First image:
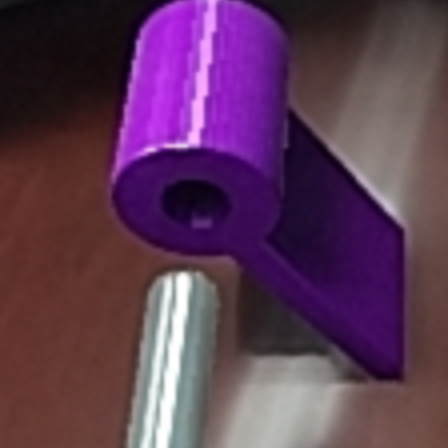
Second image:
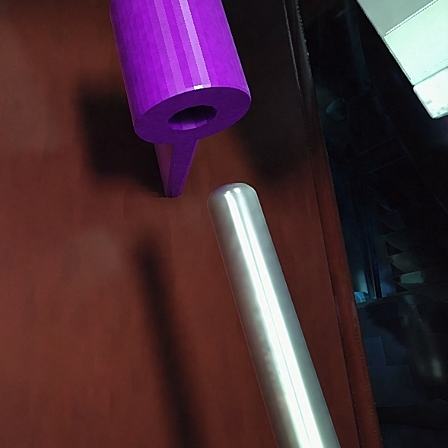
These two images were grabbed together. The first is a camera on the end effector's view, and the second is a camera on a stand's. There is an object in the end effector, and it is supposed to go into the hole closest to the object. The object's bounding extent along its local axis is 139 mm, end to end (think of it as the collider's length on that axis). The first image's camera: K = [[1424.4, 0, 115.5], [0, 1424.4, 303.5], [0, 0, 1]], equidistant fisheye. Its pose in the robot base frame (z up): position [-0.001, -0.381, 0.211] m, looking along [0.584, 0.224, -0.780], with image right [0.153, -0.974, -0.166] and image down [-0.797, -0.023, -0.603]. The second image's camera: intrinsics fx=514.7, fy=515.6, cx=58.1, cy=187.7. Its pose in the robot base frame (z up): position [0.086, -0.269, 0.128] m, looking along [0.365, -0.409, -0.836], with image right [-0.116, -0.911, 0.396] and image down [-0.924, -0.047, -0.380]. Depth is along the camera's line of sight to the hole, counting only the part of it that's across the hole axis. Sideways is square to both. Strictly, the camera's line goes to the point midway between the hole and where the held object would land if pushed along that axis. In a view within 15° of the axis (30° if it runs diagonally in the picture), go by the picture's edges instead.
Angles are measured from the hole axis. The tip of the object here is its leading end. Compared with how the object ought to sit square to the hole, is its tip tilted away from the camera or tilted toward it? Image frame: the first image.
Away from the camera

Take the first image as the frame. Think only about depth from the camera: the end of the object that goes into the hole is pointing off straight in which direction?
Away from the camera

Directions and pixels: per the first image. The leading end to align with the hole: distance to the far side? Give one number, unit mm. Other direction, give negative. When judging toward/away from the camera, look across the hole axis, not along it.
4

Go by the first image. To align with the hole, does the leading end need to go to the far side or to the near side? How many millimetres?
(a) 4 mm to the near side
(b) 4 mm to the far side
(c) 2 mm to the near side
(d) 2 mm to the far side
b
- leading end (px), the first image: (185, 284)
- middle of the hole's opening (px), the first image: (195, 204)
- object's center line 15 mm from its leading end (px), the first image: (175, 369)
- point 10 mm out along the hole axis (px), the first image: (189, 254)
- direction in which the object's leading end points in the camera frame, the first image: [0.12, -0.78, 0.62]
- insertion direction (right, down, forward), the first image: [0.13, -0.80, 0.59]
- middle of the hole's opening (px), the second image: (192, 118)
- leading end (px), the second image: (227, 187)
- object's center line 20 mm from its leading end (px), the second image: (256, 282)
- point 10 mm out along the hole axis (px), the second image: (202, 158)
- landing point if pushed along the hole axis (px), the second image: (206, 109)
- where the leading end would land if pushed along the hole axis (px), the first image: (197, 186)

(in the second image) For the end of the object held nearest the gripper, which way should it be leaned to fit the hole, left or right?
left
